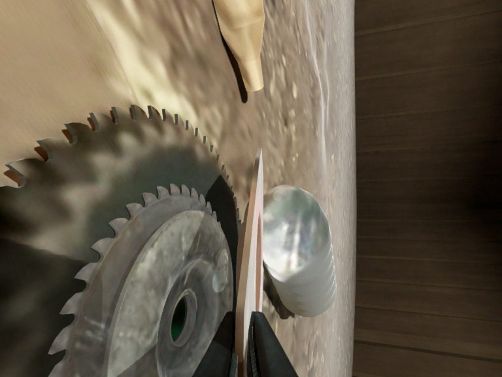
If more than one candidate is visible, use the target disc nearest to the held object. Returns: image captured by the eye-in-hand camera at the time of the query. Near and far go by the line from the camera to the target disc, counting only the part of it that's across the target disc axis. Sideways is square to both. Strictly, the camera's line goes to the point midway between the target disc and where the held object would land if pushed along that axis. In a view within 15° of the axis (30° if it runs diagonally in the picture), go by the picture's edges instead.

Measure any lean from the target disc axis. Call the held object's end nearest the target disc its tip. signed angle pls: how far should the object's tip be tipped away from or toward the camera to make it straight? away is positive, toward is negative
+14°

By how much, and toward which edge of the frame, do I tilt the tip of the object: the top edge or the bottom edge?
3° toward the top edge

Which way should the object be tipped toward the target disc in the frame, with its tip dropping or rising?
rising

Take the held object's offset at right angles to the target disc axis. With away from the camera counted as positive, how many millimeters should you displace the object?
-15.4 mm

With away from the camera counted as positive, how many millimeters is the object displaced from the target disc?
15.4 mm

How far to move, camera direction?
15.4 mm toward the camera.

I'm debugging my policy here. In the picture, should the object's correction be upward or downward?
Downward

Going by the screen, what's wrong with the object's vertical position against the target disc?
It's high
